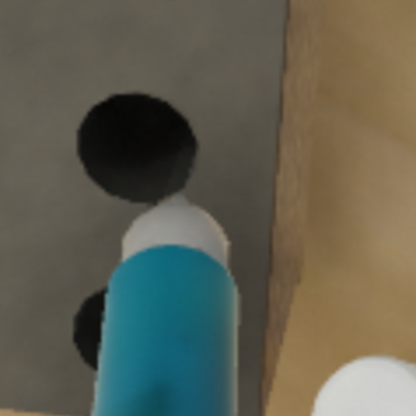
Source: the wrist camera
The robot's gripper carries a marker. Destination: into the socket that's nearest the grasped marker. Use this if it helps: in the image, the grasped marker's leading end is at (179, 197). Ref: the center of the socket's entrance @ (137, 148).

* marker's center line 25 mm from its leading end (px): (167, 374)
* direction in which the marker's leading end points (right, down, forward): [-0.02, -0.61, 0.79]
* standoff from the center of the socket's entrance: 5 mm
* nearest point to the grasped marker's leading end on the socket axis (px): (127, 175)
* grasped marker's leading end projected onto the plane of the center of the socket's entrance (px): (188, 170)
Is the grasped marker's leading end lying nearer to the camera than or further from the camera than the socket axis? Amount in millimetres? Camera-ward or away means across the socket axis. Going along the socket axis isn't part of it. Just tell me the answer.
0 mm
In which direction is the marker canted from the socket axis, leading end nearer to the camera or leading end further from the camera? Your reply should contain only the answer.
nearer
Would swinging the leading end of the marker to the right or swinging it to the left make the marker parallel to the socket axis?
right
